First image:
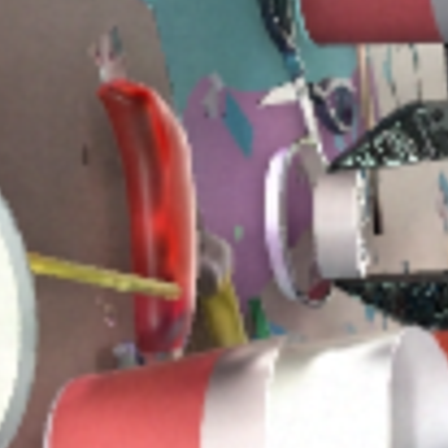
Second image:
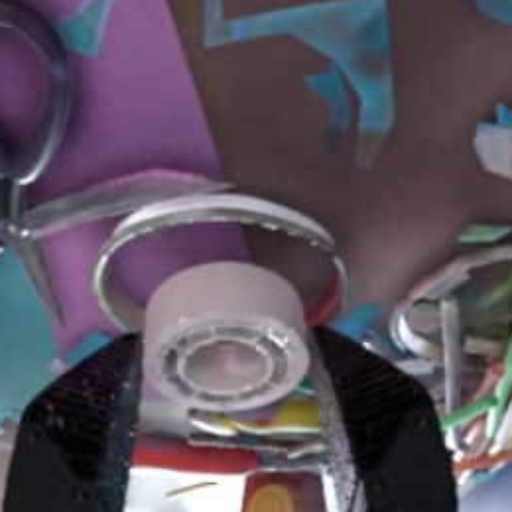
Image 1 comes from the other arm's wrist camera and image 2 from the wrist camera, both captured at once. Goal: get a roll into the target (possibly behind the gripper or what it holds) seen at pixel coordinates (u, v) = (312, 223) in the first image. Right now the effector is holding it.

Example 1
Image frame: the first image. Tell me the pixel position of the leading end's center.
(320, 226)
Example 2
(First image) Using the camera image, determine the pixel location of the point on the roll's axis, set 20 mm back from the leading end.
(360, 224)
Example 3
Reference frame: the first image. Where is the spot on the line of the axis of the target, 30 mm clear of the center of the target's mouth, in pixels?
(369, 218)
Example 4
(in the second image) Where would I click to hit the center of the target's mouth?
(221, 297)
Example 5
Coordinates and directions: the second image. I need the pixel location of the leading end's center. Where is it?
(224, 318)
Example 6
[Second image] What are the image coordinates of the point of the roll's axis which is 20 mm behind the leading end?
(226, 366)
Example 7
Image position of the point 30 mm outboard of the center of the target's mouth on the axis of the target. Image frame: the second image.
(218, 379)
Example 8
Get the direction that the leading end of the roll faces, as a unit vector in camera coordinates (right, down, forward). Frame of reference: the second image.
[-0.02, -0.78, 0.63]
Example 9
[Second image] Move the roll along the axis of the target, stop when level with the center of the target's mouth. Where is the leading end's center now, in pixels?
(225, 303)
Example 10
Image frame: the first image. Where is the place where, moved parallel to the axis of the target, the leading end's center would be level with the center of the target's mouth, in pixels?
(310, 227)
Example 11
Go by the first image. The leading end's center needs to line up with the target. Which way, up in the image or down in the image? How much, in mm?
Up, 2 mm
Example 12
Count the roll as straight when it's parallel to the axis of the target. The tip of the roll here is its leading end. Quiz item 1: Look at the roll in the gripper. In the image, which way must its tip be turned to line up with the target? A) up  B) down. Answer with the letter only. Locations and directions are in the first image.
B
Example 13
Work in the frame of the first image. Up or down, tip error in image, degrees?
Up 2°
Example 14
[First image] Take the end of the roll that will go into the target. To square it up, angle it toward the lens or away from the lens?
Away from the lens
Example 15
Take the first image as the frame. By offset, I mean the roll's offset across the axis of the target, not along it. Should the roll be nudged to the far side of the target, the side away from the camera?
Yes
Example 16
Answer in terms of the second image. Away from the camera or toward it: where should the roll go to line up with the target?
Toward it
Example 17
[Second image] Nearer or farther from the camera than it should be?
farther
